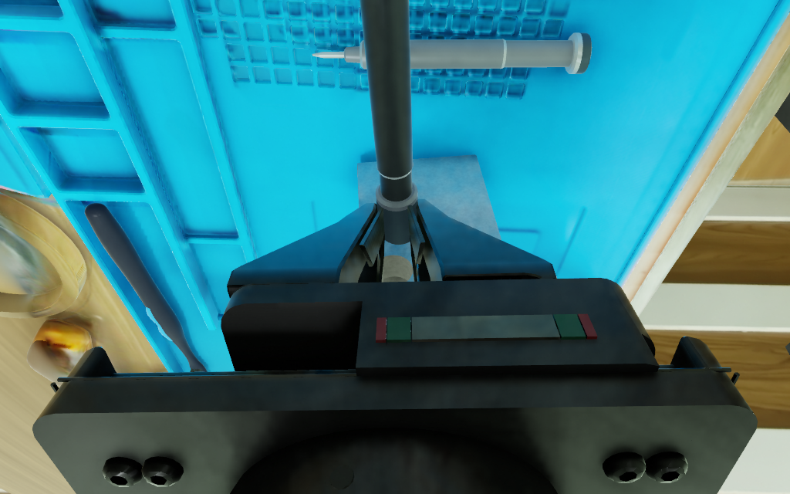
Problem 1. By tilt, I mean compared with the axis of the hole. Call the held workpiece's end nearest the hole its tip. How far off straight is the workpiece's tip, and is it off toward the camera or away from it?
5°, away from the camera

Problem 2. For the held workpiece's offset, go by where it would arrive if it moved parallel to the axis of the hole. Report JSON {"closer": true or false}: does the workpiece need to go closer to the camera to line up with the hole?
{"closer": true}

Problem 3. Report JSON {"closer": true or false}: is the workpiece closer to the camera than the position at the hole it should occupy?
{"closer": false}

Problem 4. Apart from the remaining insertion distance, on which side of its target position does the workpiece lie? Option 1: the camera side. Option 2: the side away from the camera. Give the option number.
2

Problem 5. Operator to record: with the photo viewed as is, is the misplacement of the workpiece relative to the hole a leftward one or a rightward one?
Rightward
